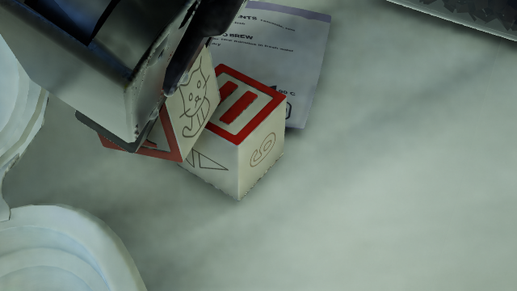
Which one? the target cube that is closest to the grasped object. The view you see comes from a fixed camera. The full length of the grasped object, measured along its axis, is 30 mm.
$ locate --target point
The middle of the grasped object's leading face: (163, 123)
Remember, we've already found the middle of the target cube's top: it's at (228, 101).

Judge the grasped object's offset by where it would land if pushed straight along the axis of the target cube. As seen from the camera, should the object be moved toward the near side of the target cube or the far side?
far
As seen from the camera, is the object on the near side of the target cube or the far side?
near
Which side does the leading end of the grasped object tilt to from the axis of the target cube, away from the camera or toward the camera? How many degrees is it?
Toward, 5 degrees
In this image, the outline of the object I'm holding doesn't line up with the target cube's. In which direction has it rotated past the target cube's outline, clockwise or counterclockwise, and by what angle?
Counterclockwise, 15°.
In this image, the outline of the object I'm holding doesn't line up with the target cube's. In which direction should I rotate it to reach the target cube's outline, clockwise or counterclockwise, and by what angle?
Clockwise, 15°.
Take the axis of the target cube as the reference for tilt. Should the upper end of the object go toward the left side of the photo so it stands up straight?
No
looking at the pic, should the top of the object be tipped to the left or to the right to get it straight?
right
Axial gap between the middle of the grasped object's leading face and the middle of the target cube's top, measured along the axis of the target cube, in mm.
2.6 mm
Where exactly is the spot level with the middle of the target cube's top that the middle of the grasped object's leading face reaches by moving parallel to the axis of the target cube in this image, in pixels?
(164, 128)
